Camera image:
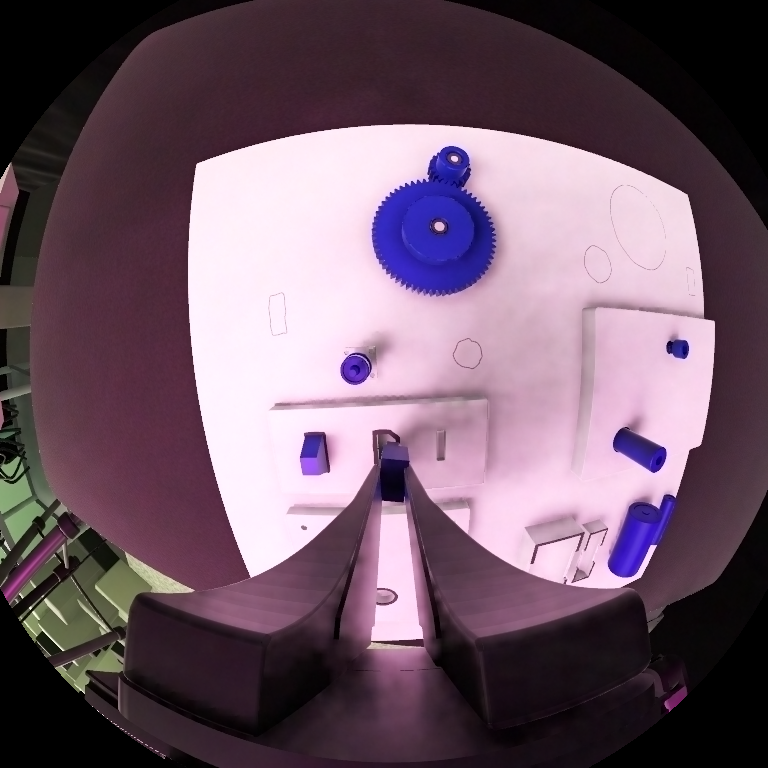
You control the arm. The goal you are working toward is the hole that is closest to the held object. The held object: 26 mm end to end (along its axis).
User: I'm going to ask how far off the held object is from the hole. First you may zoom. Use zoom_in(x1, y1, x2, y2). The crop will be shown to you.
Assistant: zoom_in(320, 410, 420, 510)
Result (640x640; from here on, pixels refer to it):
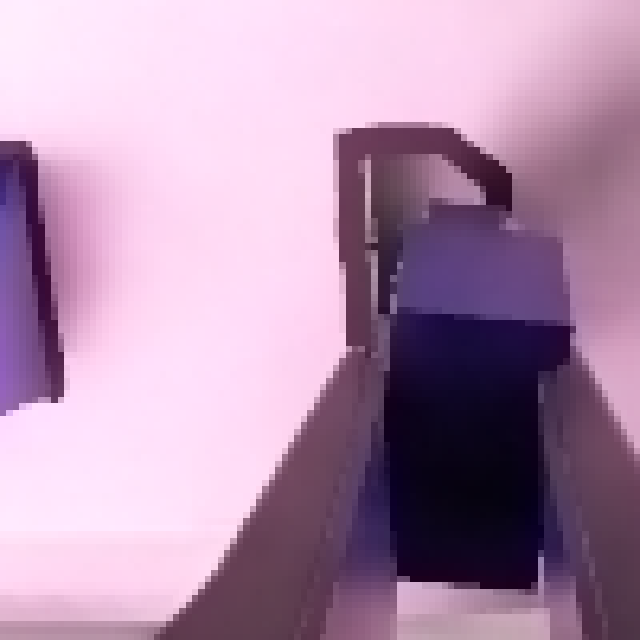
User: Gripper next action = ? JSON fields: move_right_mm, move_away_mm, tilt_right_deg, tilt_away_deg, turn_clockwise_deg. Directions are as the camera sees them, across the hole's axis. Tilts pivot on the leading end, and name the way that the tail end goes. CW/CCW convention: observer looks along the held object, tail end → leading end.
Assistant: {"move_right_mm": -3.1, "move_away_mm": -2.2, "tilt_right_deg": 1, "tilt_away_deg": 1, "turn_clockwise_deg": 0}
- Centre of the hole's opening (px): [428, 258]
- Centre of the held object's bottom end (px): [467, 300]
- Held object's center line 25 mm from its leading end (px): [466, 446]
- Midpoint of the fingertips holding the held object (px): [452, 378]
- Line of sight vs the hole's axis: 23°
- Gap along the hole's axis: 3.6 mm
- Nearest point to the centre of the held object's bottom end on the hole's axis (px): [428, 275]
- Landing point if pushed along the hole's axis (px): [466, 282]
